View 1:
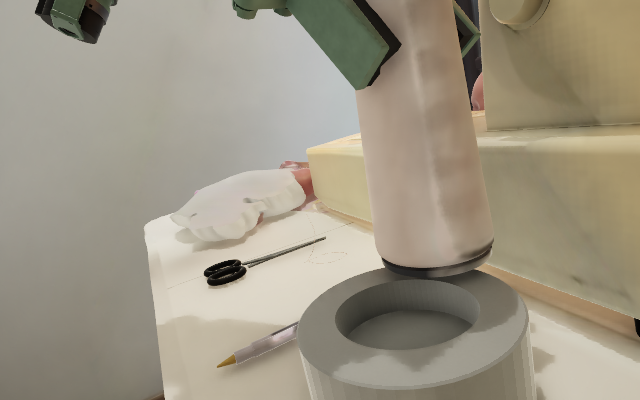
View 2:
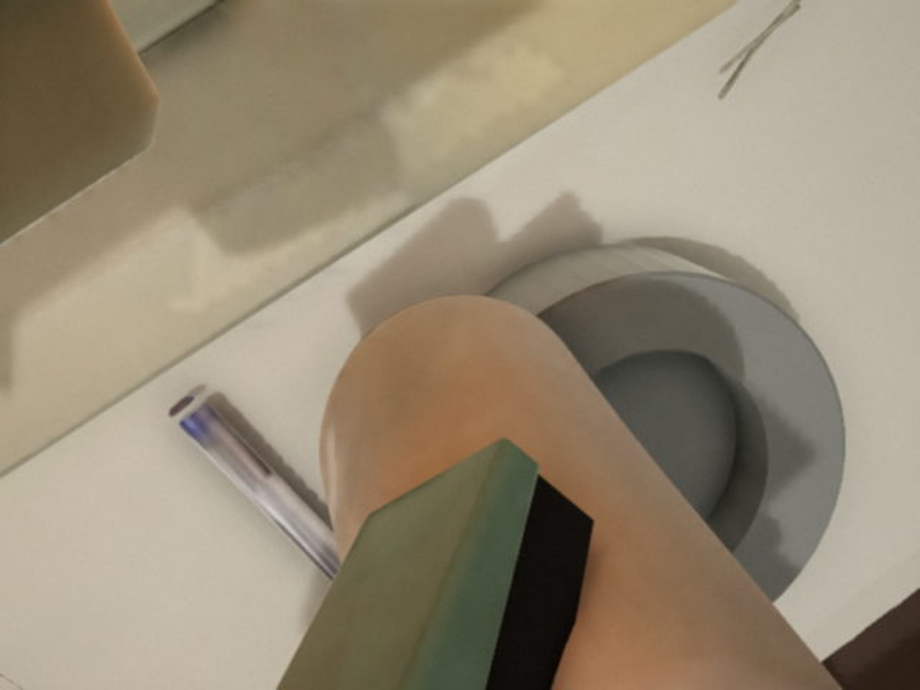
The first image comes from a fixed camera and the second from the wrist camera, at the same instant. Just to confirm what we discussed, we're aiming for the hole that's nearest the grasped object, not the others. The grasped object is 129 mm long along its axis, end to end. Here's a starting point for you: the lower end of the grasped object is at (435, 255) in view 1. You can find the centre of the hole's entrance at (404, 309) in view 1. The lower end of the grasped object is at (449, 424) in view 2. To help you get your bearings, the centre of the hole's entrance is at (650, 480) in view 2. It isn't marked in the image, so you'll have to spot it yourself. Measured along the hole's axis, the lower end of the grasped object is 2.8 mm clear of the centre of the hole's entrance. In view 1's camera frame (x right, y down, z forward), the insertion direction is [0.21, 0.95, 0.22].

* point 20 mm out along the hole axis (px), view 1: (396, 264)
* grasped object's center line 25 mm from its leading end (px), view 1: (427, 208)
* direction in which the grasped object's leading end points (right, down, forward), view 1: [0.20, 0.95, 0.22]
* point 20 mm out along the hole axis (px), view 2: (688, 521)
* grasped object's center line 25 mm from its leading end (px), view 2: (473, 473)
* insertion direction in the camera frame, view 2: [-0.18, -0.26, 0.95]
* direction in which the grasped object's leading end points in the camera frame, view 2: [-0.18, -0.26, 0.95]
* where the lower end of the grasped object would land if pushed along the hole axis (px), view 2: (447, 419)
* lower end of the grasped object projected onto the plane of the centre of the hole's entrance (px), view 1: (435, 261)

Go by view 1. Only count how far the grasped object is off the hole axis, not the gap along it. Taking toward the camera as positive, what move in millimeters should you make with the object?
43.4 mm

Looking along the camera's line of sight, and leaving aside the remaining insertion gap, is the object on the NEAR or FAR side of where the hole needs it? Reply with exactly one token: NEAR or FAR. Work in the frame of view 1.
FAR

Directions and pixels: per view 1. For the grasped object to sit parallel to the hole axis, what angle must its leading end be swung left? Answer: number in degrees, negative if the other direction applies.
0

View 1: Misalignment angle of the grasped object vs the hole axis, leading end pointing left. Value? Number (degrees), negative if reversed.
0

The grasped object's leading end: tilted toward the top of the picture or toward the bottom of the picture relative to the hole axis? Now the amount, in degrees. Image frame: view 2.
0 deg
